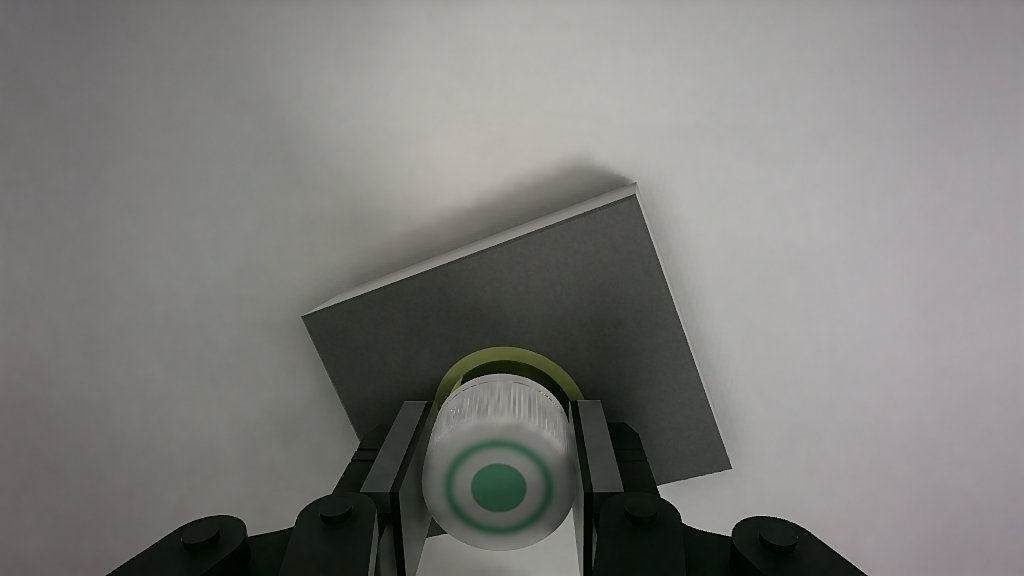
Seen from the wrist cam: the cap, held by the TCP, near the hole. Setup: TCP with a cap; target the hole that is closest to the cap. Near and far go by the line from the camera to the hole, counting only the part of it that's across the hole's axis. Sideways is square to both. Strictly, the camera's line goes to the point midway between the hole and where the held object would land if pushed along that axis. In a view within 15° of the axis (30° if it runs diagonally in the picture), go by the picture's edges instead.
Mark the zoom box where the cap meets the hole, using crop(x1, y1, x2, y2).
crop(320, 250, 580, 510)
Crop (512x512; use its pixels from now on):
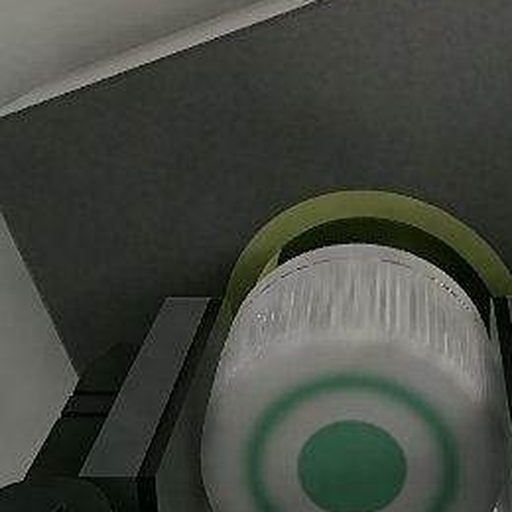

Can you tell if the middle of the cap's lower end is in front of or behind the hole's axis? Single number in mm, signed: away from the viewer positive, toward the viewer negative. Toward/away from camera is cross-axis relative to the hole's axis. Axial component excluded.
-4

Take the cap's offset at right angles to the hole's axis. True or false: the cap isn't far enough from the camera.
True
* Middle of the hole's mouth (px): [373, 339]
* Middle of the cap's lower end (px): [358, 364]
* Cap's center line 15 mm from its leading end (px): [353, 442]
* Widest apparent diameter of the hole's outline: 262 px
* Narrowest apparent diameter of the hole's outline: 230 px
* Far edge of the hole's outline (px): [328, 441]
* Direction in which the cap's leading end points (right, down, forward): [0.02, -0.29, 0.96]
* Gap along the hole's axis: 13 mm
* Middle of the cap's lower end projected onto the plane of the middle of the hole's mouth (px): [380, 314]
